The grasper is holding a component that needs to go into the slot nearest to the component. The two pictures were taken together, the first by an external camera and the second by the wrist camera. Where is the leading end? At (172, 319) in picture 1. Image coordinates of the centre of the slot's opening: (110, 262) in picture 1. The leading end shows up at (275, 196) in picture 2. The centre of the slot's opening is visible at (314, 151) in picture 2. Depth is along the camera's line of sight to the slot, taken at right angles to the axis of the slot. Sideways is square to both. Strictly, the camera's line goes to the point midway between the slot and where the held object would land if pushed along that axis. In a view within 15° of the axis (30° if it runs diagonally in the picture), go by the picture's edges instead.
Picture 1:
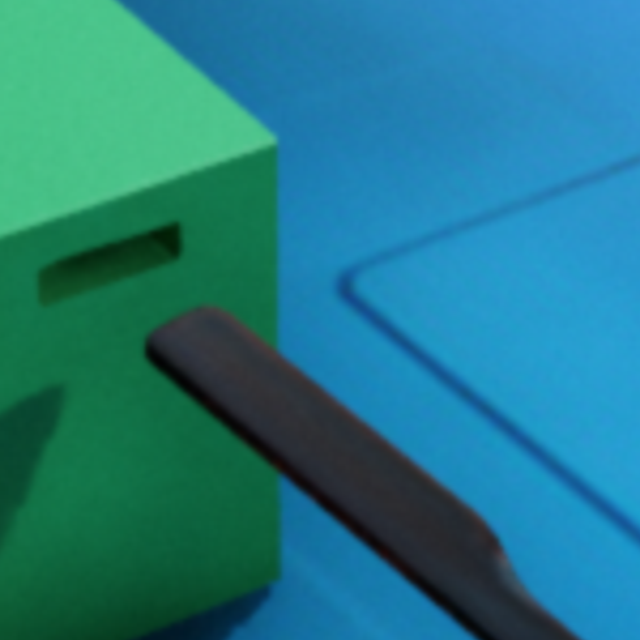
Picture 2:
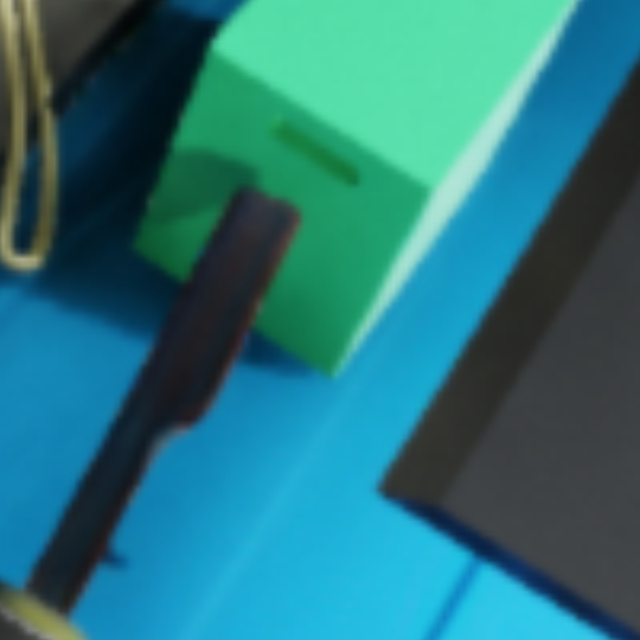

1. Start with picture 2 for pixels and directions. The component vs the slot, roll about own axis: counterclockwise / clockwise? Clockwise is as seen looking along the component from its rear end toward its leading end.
clockwise
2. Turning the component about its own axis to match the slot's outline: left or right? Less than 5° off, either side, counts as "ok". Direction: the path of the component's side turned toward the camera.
left
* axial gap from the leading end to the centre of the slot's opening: 7.0 mm
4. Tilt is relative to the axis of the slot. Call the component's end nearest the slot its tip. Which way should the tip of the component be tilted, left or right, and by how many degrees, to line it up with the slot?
Right, 8 degrees
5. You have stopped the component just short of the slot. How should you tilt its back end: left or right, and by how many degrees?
Left, 8°
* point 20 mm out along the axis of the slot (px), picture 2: (198, 293)
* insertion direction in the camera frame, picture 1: [-0.55, -0.42, 0.72]
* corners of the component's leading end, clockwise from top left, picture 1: (130, 324), (217, 299), (213, 314), (127, 339)
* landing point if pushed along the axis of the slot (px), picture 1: (108, 258)
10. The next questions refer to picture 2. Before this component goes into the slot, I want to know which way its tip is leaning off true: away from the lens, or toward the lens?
Toward the lens
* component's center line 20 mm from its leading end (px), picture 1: (409, 533)
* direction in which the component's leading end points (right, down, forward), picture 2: [0.43, -0.64, 0.63]
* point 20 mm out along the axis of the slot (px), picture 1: (301, 446)
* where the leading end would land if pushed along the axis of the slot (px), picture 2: (314, 148)
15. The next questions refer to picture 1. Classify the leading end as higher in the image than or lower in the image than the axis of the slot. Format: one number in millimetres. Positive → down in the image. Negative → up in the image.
-0.1
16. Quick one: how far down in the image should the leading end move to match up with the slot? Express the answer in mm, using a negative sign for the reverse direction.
0.1
